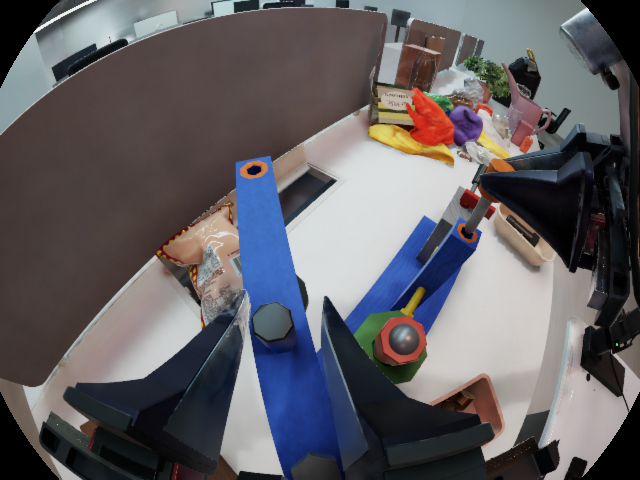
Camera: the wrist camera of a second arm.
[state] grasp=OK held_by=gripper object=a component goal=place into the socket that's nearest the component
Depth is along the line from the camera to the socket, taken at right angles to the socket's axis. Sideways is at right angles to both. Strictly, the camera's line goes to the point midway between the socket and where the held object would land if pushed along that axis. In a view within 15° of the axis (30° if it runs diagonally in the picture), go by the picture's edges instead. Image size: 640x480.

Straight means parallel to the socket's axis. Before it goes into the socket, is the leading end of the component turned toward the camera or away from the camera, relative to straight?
away

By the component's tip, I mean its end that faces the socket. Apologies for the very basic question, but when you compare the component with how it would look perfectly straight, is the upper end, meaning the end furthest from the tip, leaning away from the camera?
No

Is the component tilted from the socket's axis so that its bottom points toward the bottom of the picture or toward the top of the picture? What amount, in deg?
down, 4°

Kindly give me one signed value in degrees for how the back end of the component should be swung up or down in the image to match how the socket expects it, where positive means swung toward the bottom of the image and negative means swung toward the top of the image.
+4°

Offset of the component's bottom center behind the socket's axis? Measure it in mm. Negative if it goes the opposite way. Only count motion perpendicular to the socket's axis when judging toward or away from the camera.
-0.5
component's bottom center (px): [468, 231]
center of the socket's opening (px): [467, 232]
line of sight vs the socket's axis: 50°
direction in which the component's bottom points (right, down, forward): [0.05, 0.59, 0.81]
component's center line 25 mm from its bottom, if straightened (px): [482, 212]
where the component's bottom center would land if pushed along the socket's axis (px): [466, 232]
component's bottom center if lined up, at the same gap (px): [468, 231]
